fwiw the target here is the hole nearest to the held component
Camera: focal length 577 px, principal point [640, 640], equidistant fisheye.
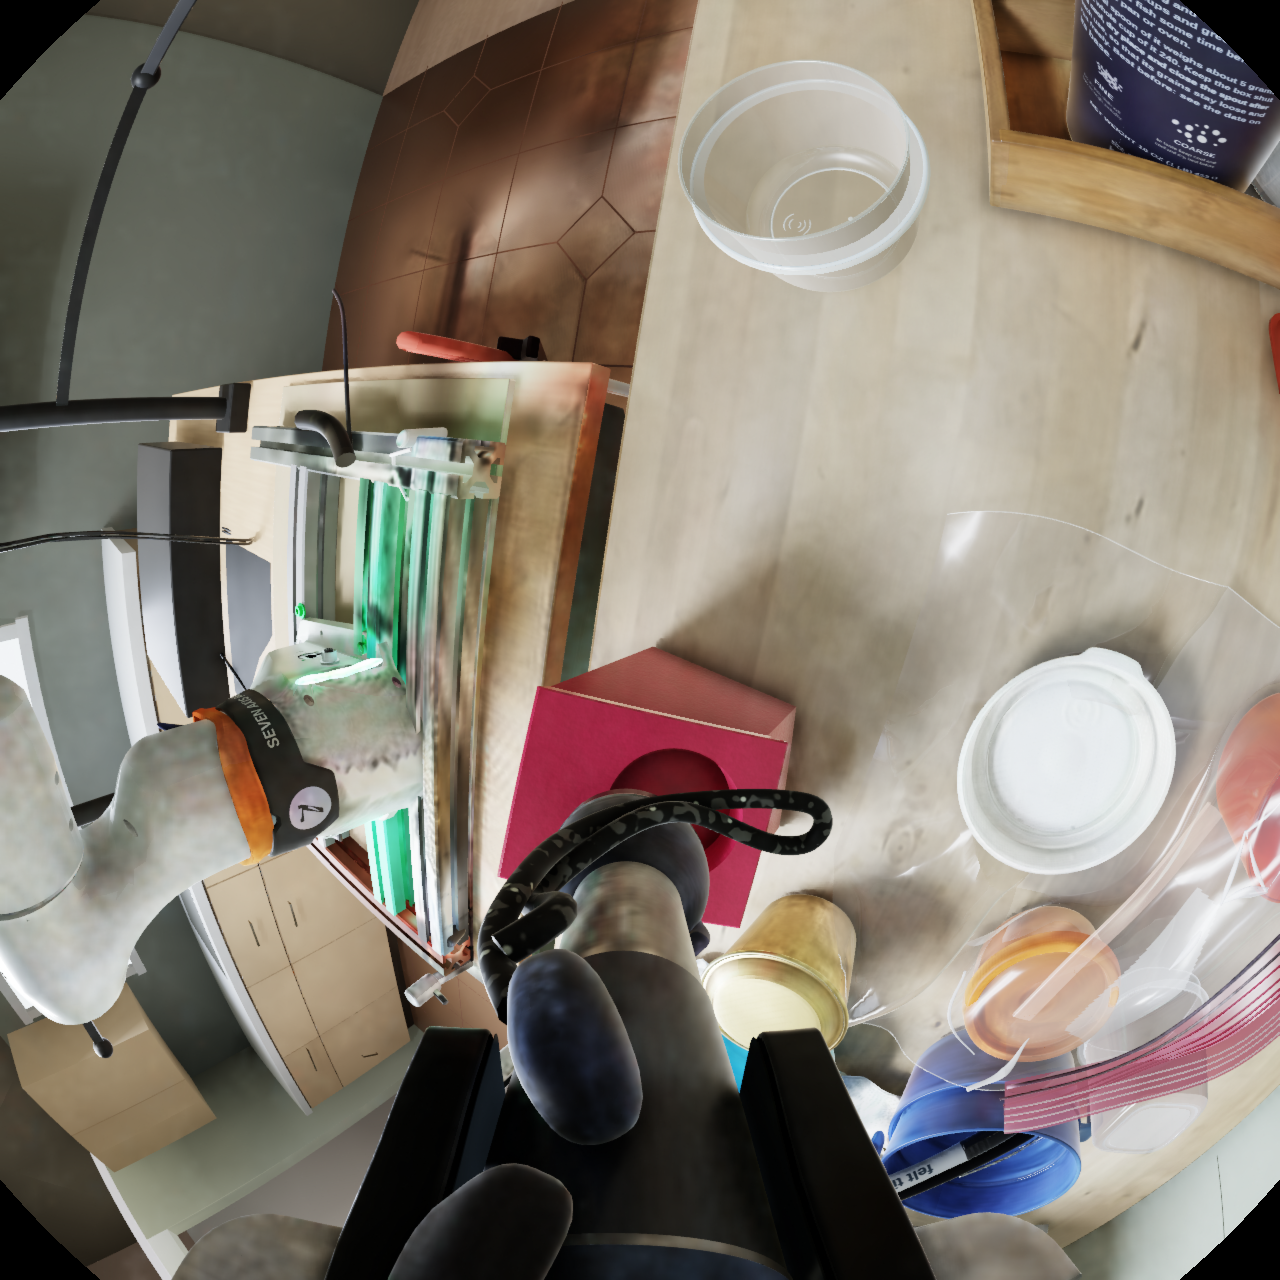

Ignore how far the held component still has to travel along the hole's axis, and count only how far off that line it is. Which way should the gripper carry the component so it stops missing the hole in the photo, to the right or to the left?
It should carry it to the right.
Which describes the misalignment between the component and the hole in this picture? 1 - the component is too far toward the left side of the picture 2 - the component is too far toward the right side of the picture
1
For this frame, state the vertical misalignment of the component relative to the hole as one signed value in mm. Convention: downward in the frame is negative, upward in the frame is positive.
-6.7 mm
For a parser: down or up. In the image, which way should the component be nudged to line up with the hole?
up
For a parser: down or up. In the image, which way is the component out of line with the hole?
down
